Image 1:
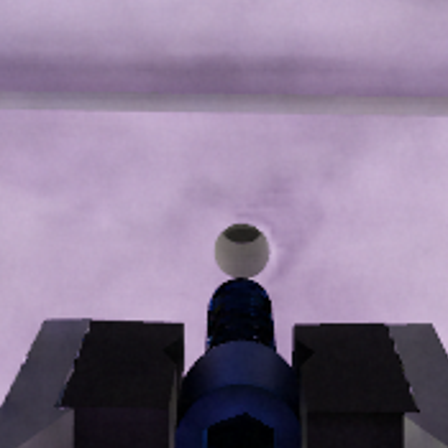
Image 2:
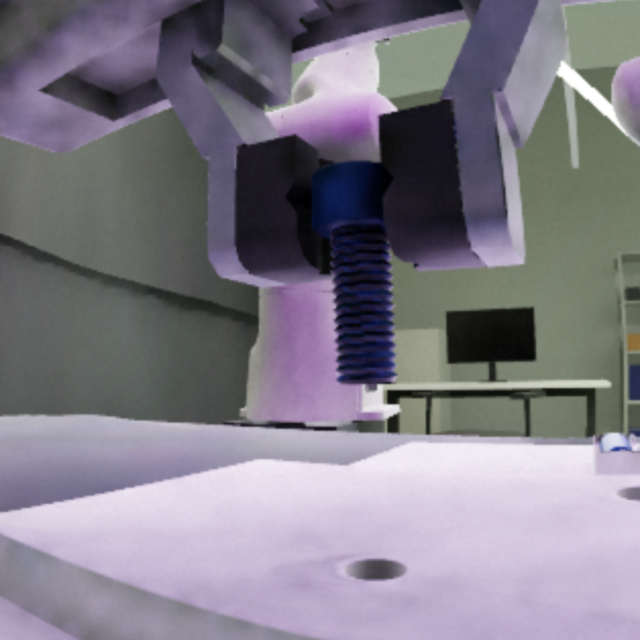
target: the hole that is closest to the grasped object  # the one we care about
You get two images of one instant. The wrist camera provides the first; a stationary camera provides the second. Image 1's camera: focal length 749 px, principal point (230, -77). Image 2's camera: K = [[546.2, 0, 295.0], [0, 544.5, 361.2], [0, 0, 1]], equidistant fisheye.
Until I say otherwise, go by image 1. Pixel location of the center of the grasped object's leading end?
(240, 307)
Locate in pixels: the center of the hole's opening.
(242, 251)
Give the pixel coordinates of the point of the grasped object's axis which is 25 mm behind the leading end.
(238, 437)
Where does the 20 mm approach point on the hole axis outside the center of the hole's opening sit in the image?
(242, 314)
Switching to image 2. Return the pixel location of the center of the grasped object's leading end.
(366, 383)
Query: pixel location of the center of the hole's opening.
(375, 568)
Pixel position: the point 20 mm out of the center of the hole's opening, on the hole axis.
(376, 432)
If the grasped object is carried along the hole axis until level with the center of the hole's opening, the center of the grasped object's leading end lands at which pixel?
(366, 579)
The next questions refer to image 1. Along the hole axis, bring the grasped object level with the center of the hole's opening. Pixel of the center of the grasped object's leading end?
(239, 224)
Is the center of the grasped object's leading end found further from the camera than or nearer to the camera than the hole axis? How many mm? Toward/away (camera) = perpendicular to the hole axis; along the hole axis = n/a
Nearer, 4.4 mm
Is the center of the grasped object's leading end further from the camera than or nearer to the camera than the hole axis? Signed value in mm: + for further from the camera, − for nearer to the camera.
-4.4
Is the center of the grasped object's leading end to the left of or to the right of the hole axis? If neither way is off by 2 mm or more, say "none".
none
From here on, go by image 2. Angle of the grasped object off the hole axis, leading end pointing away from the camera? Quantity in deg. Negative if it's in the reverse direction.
1
